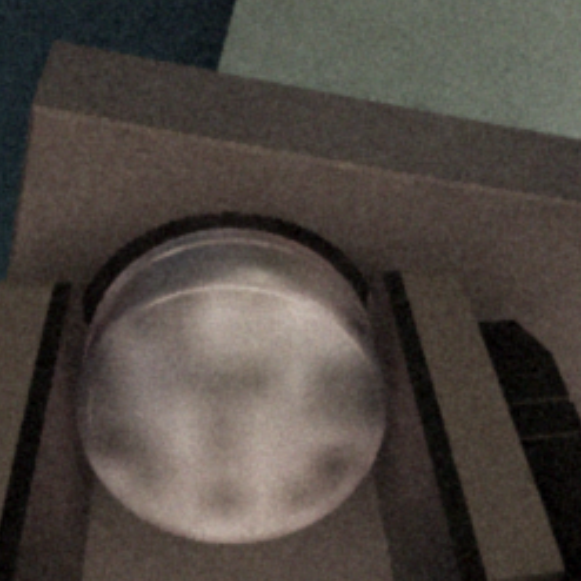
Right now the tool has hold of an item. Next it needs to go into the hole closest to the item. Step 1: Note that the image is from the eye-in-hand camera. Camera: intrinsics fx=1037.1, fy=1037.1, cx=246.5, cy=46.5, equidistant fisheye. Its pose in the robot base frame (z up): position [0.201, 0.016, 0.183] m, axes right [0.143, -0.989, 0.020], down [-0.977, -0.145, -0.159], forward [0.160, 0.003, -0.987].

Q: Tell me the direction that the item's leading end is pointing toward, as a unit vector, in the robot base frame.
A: [0.28, 0.05, -0.96]
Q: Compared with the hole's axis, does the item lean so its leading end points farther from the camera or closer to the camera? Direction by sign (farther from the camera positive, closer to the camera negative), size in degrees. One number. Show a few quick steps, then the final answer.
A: If it were straight, the item would be seen about 39° from end-on
It's seen about 25° from end-on
Its tail end leans 39 - 25 = 14° closer to the camera, so its leading end points farther from the camera
Answer: 14
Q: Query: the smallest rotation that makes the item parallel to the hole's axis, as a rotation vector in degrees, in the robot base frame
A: [3, -14, 0]
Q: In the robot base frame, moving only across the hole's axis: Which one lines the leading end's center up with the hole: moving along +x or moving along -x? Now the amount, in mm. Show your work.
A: Move right ≈ -0.2 mm, along [0.19, -0.98, 0.00]
Move farther from the camera ≈ 0.5 mm, along [-0.85, -0.16, -0.50]
x: -0.2 × 0.19 + 0.5 × -0.85 = -0.5 mm
Answer: -x, 0.5 mm
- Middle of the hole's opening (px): (227, 343)
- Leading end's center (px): (230, 364)
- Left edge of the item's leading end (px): (86, 368)
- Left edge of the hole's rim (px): (75, 348)
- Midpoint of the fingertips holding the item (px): (231, 401)
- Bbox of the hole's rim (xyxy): [75, 213, 379, 452]
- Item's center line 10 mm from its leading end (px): (231, 411)
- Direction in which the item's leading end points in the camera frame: [-0.02, -0.12, 0.99]
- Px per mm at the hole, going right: 10.1
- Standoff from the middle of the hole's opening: 4.0 mm
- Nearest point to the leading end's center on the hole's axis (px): (228, 368)
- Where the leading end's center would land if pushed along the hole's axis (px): (229, 339)
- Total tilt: 14°
